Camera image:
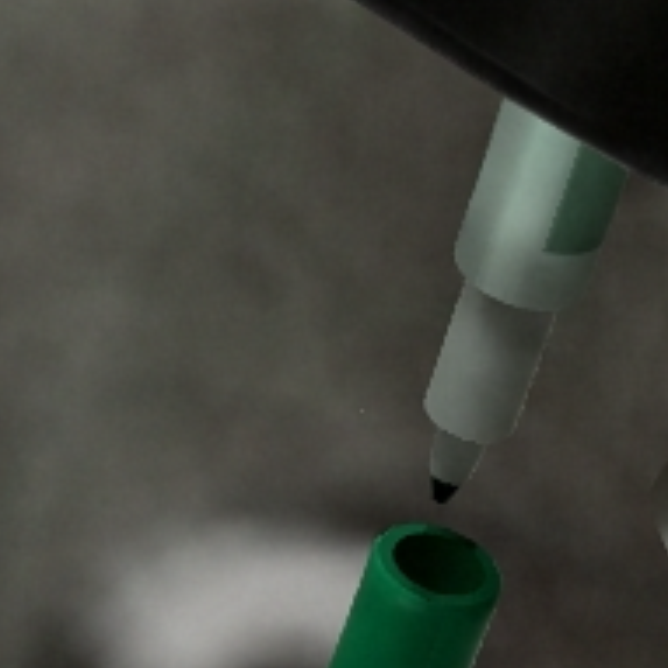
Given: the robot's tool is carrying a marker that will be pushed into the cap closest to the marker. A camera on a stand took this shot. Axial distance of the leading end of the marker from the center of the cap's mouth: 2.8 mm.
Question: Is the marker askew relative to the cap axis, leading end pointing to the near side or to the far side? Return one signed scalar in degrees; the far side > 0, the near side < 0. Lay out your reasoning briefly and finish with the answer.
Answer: Leading end at (438, 502)
30 mm back along its center line: (555, 170)
If it were straight, that would be at (562, 169)
The difference has a component of 3.8 px to the near side
At about 6.85 px/mm, that's 3.8 / 6.85 = 0.6 mm
Its rear end leans asin(0.6 / 30) = 1° that way, so its leading end points to the far side
Answer: 1
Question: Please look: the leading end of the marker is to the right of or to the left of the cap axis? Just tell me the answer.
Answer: left
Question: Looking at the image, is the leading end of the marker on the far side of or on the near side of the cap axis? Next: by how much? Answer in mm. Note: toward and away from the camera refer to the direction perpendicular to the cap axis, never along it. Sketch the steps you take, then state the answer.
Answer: Leading end at (438, 502), cap at (439, 564)
Gap along the axis ≈ 2.8 mm
Pushed straight in, it lands at (427, 531)
Its miss has a component of 27.0 px to the far side
Scale that way ≈ 7.71 px/mm
Offset = 27.0 / 7.71 = 3.5 mm
Answer: far side, 3.5 mm
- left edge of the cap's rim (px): (393, 547)
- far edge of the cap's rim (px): (448, 538)
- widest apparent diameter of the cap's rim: 97 px
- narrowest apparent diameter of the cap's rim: 56 px
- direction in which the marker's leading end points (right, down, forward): [-0.26, 0.77, 0.57]
